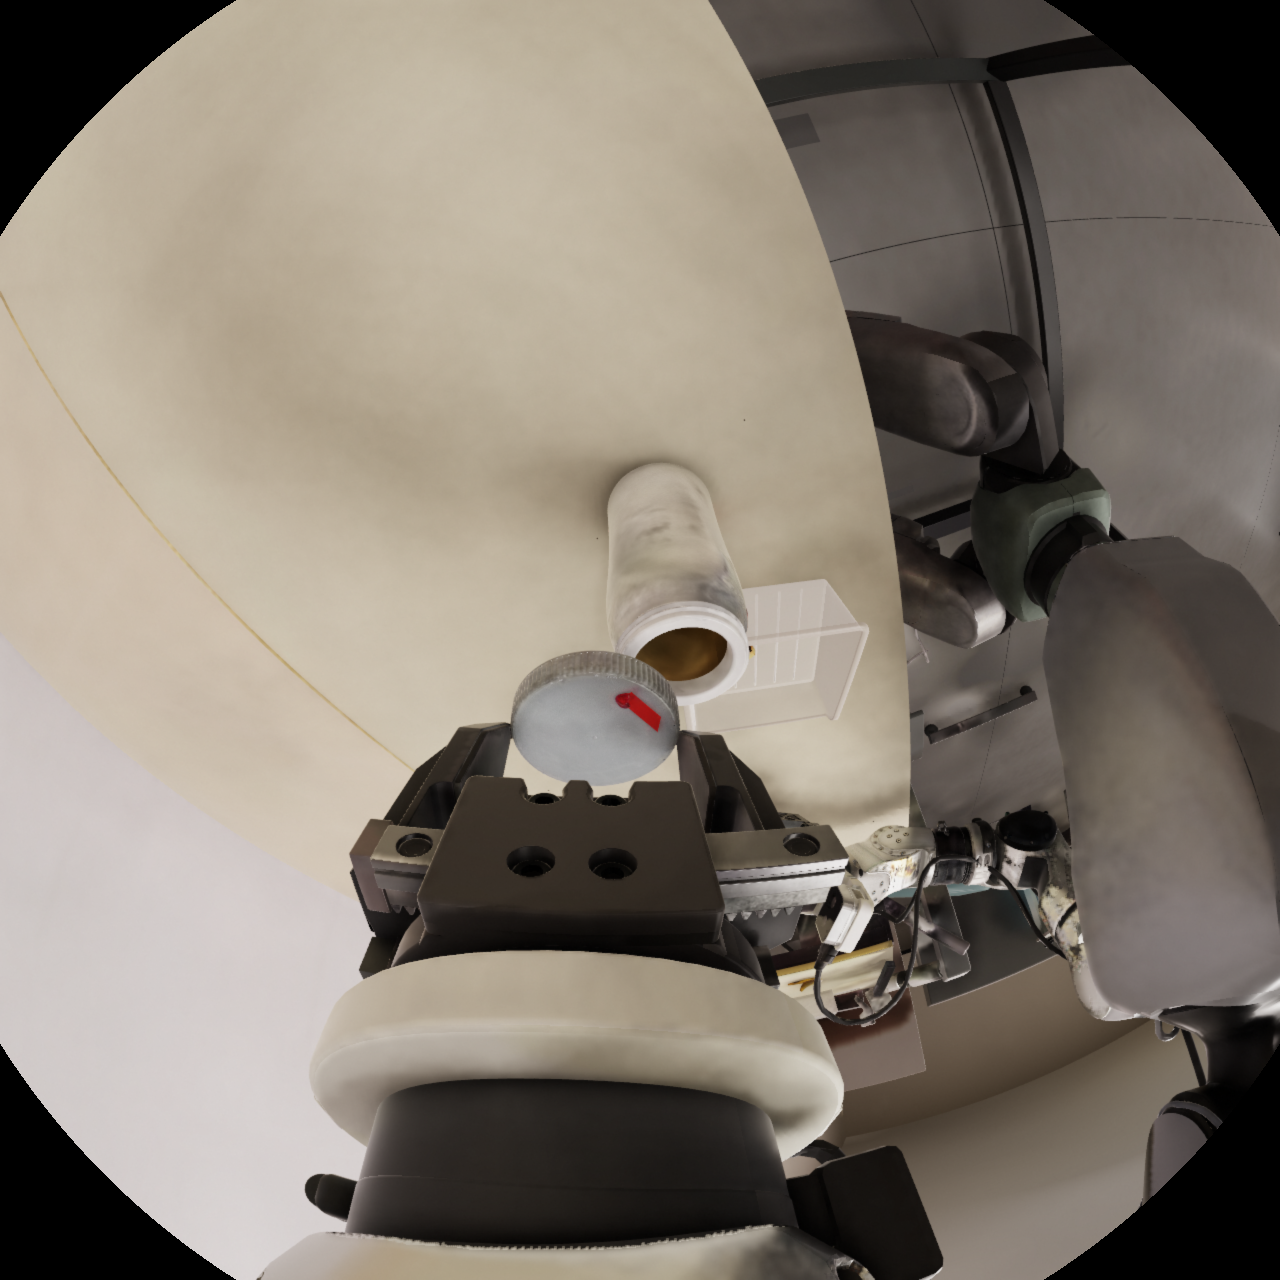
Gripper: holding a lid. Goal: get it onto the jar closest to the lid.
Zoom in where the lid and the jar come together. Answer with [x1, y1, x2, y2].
[330, 490, 880, 1040]
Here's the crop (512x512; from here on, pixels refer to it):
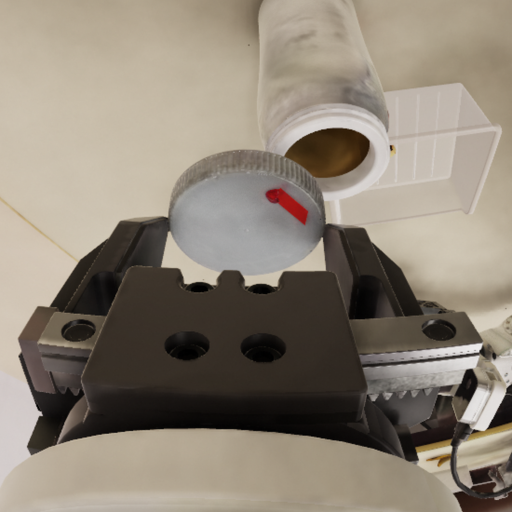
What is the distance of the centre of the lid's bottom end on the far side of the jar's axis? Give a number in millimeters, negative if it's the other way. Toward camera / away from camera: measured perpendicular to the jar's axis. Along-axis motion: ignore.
-1.7
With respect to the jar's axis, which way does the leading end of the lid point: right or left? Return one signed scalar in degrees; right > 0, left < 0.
-1
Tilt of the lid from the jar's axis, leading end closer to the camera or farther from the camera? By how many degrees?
6° farther
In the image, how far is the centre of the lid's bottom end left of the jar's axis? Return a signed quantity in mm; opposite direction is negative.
29.2
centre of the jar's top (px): (329, 163)
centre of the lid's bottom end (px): (246, 209)
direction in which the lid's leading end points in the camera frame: [-0.05, -0.60, 0.80]
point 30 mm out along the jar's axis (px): (338, 230)
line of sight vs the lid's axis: 45°
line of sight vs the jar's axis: 46°
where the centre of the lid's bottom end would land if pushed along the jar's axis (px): (247, 165)
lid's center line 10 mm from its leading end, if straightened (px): (246, 233)
